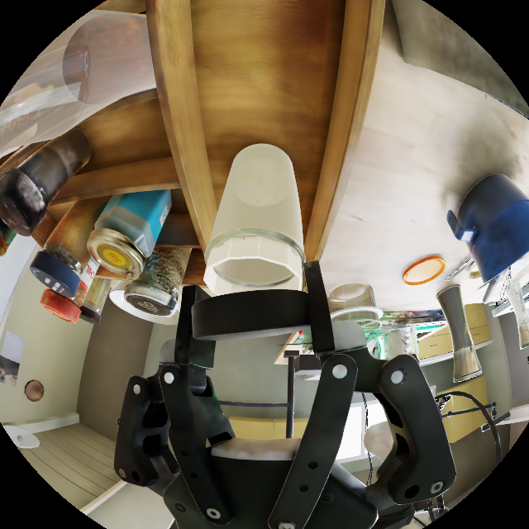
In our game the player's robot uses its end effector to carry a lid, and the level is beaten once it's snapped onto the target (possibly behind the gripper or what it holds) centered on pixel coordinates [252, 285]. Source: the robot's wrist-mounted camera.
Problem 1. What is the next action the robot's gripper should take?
Tilt the lid's back end 10° left and 11° closer to the camera, pivoting on its leading end. Move the lid 1.0 mm closer to the camera. Then slide it straight on.
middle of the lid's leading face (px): [251, 305]
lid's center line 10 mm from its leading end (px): [253, 328]
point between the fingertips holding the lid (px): [251, 278]
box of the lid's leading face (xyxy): [191, 288, 310, 315]
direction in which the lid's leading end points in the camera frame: [-0.11, -0.92, 0.38]
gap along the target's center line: 8.9 mm
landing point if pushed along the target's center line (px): [252, 286]
